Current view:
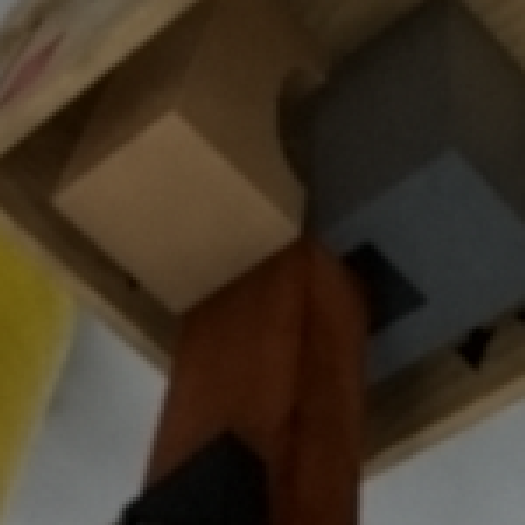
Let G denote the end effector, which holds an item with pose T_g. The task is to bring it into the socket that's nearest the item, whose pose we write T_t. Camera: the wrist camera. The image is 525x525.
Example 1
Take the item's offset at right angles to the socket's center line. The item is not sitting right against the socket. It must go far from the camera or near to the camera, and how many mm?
Far from the camera, by 1.8 mm.
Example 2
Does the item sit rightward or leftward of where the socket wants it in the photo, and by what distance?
Leftward, 9.4 mm
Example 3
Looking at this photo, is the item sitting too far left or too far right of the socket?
It's sitting too far left.
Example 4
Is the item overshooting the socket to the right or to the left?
left
